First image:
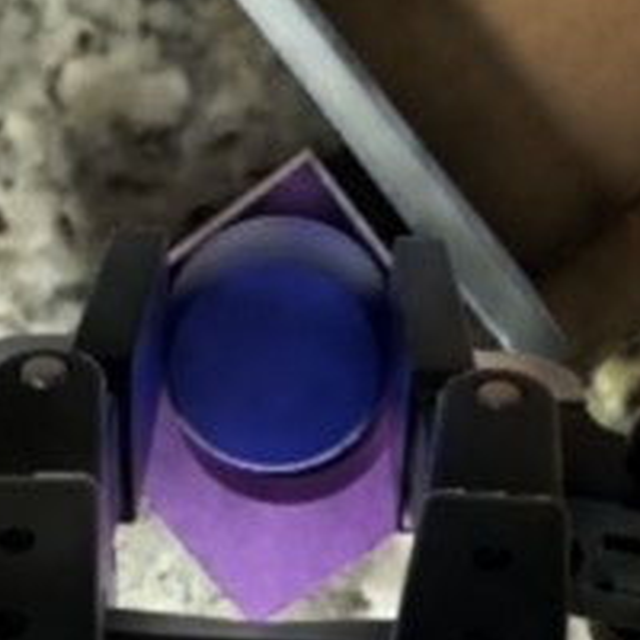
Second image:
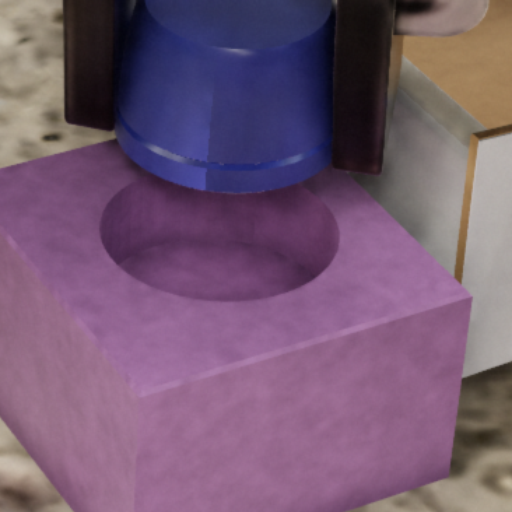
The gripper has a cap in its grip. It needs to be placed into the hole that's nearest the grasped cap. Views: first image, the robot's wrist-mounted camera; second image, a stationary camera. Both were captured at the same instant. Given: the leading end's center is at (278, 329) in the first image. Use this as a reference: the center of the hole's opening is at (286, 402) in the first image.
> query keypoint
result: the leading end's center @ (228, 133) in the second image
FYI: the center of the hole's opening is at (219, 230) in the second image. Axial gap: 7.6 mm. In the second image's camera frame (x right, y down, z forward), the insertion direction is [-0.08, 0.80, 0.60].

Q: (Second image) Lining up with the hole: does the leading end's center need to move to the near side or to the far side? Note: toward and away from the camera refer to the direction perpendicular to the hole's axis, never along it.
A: Near side
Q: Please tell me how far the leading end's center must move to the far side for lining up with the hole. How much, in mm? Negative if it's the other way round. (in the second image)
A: -12.6
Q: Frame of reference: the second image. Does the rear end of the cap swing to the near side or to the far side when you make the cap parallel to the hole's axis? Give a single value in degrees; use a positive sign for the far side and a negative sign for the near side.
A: 1
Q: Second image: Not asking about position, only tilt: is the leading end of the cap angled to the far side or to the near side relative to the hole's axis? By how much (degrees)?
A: 1° to the far side
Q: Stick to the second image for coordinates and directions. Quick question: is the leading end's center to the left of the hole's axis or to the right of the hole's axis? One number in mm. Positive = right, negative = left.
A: 0.3
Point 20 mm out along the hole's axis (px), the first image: (283, 443)
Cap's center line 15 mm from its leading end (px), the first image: (275, 355)
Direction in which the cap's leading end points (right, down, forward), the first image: [0.04, -0.06, 1.00]
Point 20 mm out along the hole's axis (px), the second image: (228, 106)
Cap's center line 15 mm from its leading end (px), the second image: (234, 41)
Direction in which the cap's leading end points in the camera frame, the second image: [-0.07, 0.79, 0.61]
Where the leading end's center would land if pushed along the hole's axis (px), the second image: (225, 179)
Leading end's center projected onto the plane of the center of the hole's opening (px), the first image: (280, 318)
